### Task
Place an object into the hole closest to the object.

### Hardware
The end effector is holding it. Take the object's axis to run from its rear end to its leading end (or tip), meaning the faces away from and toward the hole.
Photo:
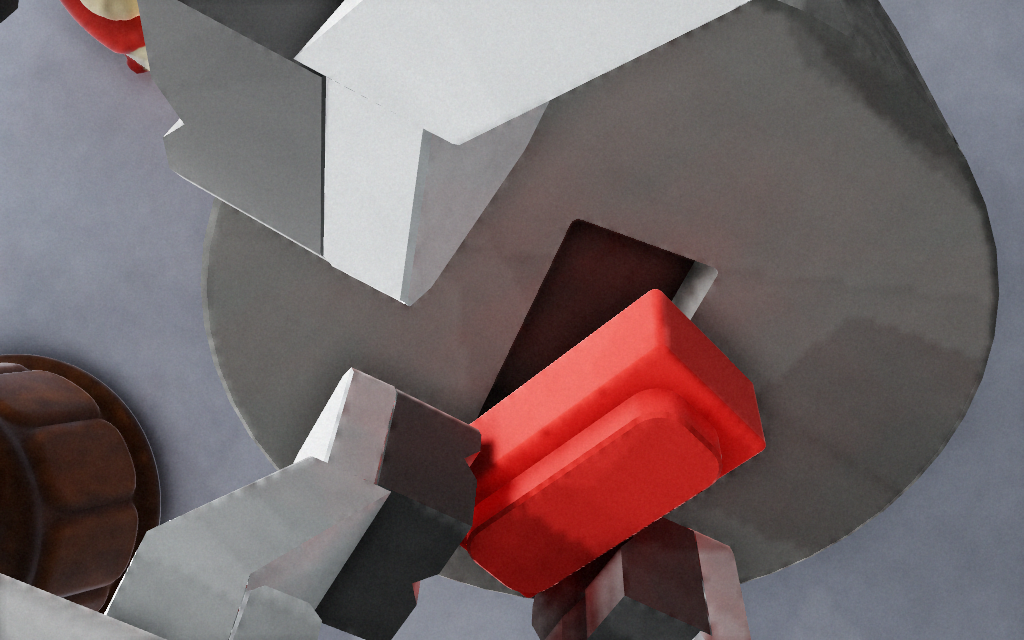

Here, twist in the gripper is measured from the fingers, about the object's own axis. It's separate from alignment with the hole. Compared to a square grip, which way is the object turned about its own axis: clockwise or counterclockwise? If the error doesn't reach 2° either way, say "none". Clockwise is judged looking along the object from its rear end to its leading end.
Clockwise

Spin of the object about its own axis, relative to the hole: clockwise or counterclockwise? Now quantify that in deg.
Clockwise, 26°

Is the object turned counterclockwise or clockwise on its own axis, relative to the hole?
Clockwise

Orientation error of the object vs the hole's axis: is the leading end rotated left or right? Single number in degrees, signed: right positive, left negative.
-1

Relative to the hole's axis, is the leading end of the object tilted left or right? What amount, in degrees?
Left, 1°

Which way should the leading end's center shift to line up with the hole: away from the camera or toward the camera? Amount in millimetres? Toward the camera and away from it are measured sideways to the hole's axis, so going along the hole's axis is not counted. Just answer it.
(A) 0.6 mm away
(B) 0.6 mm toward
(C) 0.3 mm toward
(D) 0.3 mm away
B

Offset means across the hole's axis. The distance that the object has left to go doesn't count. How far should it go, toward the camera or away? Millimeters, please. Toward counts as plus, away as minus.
+0.6 mm

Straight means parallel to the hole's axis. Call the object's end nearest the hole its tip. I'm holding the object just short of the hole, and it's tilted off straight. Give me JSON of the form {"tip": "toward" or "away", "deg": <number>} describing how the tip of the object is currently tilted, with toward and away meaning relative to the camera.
{"tip": "away", "deg": 5}

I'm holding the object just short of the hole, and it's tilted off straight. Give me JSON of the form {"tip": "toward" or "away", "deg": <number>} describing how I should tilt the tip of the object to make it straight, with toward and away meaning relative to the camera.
{"tip": "toward", "deg": 5}

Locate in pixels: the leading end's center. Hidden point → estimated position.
[588, 420]

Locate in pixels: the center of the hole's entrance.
[588, 354]

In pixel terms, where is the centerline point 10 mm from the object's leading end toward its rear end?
[589, 482]

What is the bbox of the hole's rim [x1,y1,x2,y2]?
[471, 216, 720, 470]

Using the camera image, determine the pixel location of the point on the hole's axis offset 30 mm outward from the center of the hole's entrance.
[582, 558]

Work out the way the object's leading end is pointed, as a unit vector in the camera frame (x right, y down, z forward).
[0.05, -0.53, 0.84]

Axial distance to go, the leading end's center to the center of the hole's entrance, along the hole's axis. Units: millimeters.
10.4 mm

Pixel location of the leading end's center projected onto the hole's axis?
[586, 415]

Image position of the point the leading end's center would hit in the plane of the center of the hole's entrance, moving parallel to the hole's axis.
[590, 358]

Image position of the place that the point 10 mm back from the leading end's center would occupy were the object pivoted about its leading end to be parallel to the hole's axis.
[587, 488]
